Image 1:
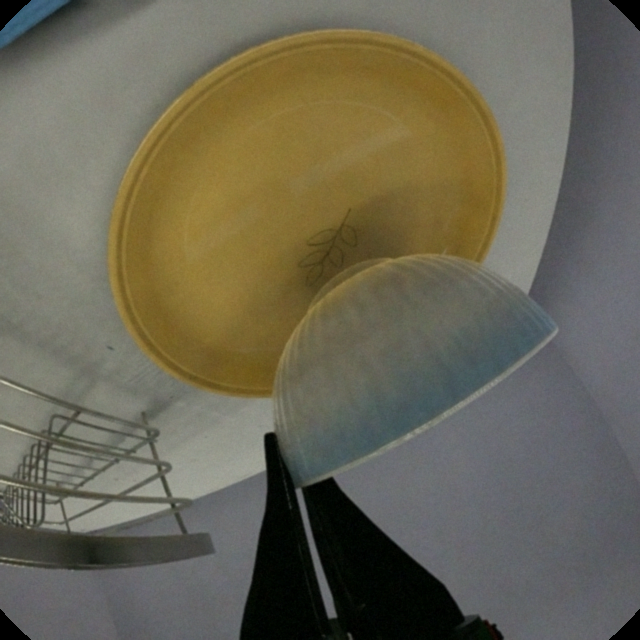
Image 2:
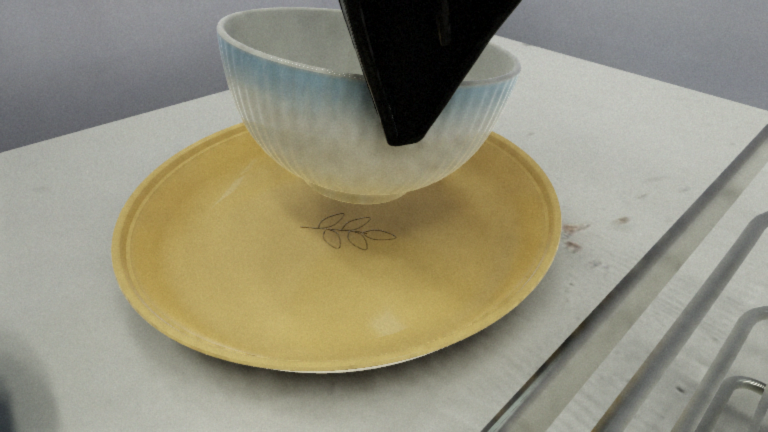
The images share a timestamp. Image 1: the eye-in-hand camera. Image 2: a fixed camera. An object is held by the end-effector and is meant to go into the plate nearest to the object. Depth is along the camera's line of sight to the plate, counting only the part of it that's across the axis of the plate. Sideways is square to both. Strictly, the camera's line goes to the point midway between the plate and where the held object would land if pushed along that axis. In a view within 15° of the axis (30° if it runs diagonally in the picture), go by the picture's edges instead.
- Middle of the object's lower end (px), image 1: [356, 295]
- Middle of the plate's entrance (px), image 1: [350, 275]
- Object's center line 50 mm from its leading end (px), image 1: [414, 391]
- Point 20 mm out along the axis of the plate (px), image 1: [373, 306]
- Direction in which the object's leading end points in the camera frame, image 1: [-0.42, -0.79, 0.44]
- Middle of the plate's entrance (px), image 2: [340, 191]
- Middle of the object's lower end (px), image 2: [356, 178]
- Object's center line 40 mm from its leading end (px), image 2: [366, 94]
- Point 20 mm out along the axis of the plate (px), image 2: [336, 153]
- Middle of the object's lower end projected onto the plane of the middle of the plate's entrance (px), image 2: [357, 187]
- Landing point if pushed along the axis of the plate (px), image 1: [351, 288]

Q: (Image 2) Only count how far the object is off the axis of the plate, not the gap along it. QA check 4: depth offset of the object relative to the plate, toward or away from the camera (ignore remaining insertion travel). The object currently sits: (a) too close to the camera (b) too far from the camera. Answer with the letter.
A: b

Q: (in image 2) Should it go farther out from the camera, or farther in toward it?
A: Farther in toward the camera, 2.4 mm.

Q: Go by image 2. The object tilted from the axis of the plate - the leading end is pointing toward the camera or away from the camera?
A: Toward

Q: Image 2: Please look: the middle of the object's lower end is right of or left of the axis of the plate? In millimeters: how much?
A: Right, 8.0 mm

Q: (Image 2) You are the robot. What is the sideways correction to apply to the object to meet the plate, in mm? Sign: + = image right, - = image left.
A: -8.0 mm

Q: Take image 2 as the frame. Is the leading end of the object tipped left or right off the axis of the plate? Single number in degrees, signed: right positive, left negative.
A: -9

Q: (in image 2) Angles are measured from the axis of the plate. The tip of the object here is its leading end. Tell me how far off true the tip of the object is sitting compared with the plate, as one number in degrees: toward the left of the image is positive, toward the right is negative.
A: 9°
